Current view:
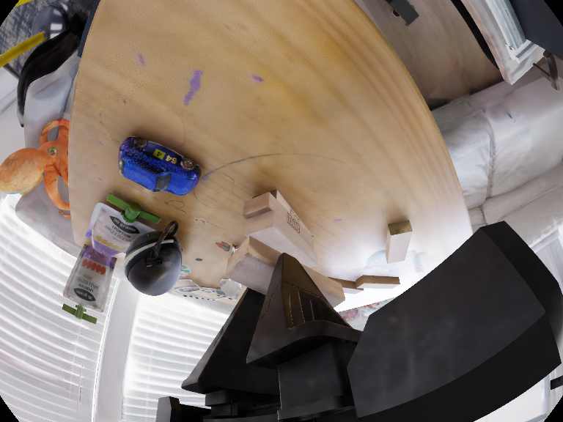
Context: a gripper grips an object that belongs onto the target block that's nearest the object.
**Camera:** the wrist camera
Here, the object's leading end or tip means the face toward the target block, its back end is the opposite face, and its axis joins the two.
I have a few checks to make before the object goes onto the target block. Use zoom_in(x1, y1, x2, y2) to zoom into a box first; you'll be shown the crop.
zoom_in(180, 110, 400, 330)
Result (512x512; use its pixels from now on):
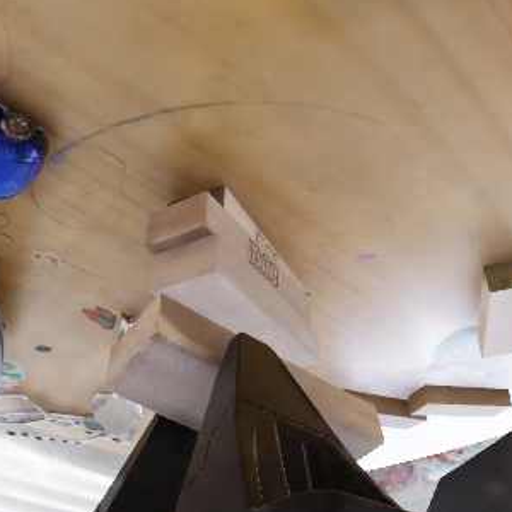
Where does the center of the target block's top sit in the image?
(244, 332)
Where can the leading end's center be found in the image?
(252, 381)
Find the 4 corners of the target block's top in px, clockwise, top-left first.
(146, 292), (215, 270), (321, 363), (264, 375)
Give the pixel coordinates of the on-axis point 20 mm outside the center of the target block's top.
(242, 385)
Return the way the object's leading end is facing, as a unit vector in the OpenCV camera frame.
[-0.04, -0.54, 0.84]
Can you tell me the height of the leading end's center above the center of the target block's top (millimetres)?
31 mm
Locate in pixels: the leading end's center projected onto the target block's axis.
(241, 415)
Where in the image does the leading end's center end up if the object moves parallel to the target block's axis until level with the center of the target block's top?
(254, 287)
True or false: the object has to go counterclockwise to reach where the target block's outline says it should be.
False.
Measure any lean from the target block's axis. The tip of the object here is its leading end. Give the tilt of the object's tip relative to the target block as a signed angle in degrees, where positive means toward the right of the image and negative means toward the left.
-4°
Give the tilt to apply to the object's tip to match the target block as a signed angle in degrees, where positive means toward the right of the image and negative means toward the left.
+4°
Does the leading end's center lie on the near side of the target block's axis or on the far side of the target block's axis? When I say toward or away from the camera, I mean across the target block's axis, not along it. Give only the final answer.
near side
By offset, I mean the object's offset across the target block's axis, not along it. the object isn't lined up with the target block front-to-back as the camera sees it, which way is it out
forward, toward the camera
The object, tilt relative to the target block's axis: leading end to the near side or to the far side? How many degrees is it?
far side, 20°
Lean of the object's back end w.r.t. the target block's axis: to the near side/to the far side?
near side
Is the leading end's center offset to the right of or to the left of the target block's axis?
right
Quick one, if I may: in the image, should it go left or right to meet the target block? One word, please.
left
